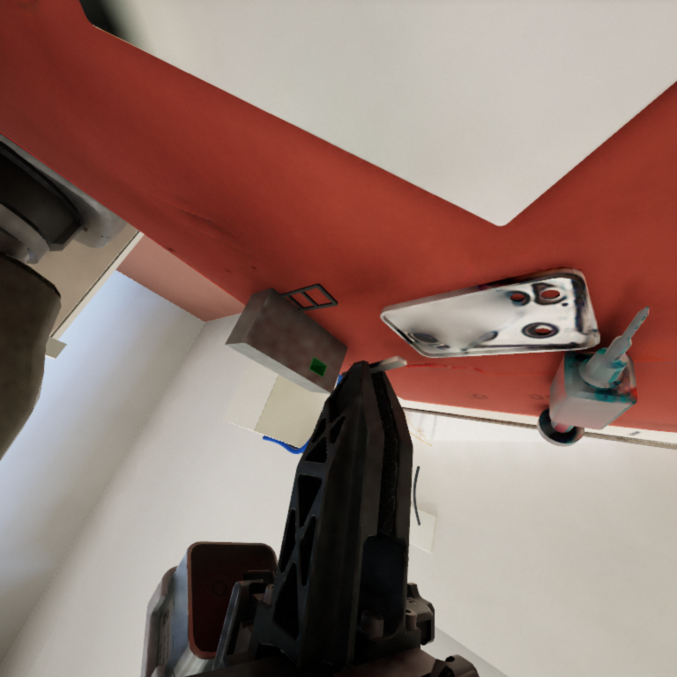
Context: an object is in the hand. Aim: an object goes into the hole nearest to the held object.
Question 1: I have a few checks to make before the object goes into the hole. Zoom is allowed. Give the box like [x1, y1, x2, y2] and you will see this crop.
[260, 280, 440, 460]
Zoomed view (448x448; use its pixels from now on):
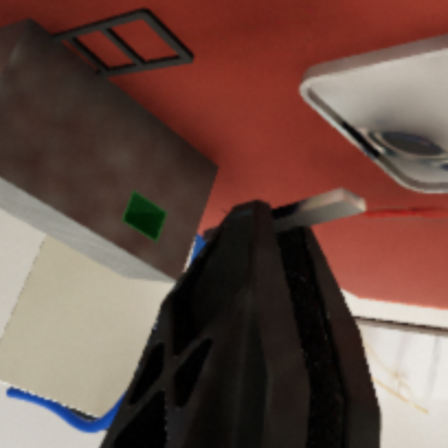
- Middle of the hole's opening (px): [145, 216]
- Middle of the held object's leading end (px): [208, 241]
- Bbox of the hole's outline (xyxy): [123, 192, 165, 240]
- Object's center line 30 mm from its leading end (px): [350, 202]
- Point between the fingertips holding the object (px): [279, 214]
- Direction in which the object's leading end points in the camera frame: [-0.67, 0.29, 0.68]
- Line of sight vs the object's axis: 45°
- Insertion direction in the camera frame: [-0.72, 0.06, 0.69]
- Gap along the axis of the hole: 23.1 mm
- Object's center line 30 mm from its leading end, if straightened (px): [360, 250]
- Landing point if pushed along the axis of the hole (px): [123, 236]
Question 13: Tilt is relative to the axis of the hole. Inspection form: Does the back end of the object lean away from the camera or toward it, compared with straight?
The back end leans 3° toward the camera.
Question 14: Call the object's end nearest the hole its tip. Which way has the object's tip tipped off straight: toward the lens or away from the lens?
Away from the lens, by 3°.
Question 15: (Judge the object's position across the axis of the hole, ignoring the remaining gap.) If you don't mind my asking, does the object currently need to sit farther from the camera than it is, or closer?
farther
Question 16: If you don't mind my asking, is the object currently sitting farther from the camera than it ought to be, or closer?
closer
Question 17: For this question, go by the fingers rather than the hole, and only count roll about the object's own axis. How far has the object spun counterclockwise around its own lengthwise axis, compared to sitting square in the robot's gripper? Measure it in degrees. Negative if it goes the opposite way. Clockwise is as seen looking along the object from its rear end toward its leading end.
6
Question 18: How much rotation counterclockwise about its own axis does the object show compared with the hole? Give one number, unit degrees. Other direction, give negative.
9
